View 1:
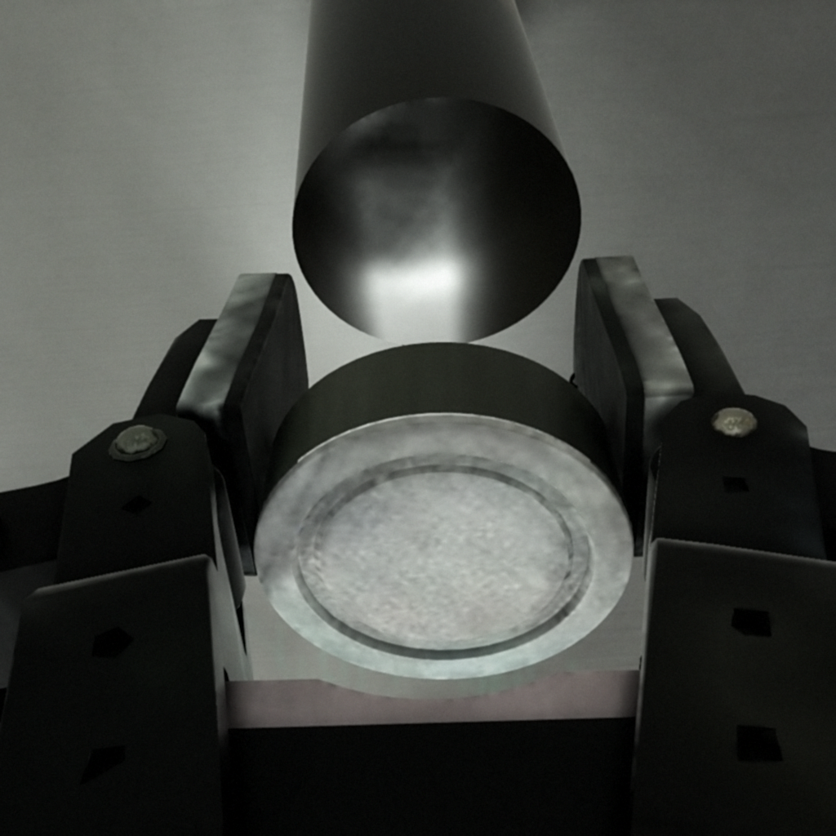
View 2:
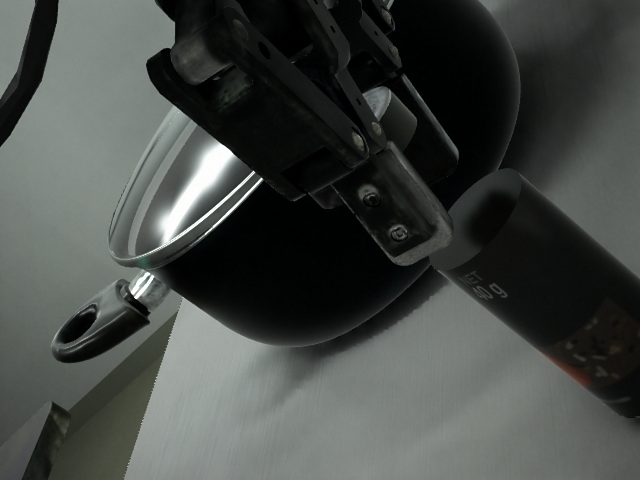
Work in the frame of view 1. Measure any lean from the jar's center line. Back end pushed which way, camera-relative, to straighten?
Away from the camera.
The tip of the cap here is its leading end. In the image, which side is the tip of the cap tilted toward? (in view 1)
Right
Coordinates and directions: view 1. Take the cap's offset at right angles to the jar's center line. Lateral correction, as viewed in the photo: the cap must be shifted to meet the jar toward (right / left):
Right
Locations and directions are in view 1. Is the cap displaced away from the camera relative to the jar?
Yes
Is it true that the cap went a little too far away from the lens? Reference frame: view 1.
Yes
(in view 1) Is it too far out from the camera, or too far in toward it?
Too far out from the camera, 9.3 mm.
